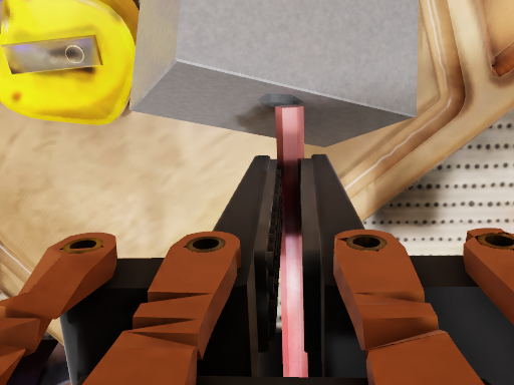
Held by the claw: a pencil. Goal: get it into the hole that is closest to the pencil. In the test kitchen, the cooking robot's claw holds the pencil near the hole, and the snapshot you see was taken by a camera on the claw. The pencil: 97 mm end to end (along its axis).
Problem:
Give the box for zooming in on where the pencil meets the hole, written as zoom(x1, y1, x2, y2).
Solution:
zoom(190, 50, 380, 240)
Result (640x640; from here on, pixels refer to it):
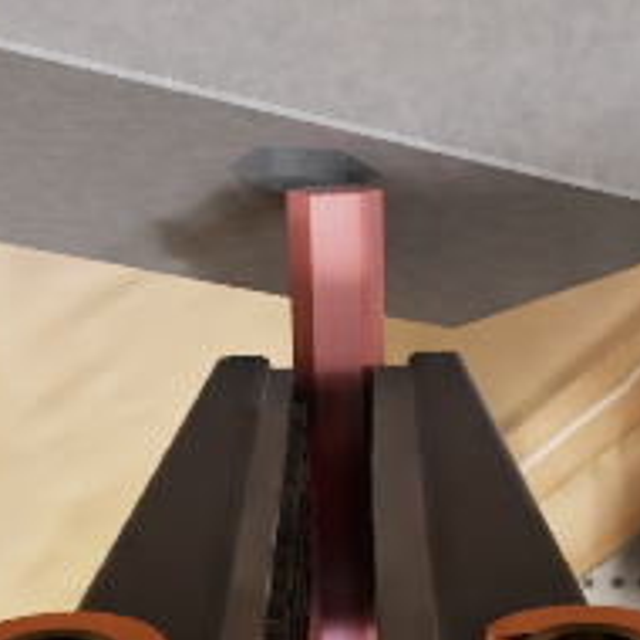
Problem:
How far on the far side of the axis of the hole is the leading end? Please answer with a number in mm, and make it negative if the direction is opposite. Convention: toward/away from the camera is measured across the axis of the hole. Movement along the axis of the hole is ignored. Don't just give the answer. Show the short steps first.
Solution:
Leading end at (334, 189), hole at (304, 171)
Gap along the axis ≈ 2.1 mm
Pushed straight in, it lands at (336, 165)
Its miss has a component of 7.8 px to the near side
Scale that way ≈ 4.07 px/mm
Offset = 7.8 / 4.07 = 1.9 mm
=> -1.9
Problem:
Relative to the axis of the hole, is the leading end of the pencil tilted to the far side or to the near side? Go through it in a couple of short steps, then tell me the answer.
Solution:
If it were straight, the pencil would be seen about 72° from end-on
It's seen about 96° from end-on
Its tail end leans 96 - 72 = 24° to the far side, so its leading end points to the near side
=> Near side
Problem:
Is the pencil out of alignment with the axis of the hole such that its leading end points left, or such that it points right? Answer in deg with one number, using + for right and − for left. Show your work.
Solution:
Leading end at (334, 189)
30 mm back along its center line: (342, 548)
If it were straight, that would be at (313, 562)
The difference has a component of 30.9 px right
At about 12.34 px/mm, that's 30.9 / 12.34 = 2.5 mm
Its tail end leans asin(2.5 / 30) = 5° that way, so its leading end points left
=> -5
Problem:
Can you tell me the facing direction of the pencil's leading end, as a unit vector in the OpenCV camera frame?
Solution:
[-0.04, -0.96, -0.27]
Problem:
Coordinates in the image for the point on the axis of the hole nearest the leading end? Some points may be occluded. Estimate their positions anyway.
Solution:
(303, 195)
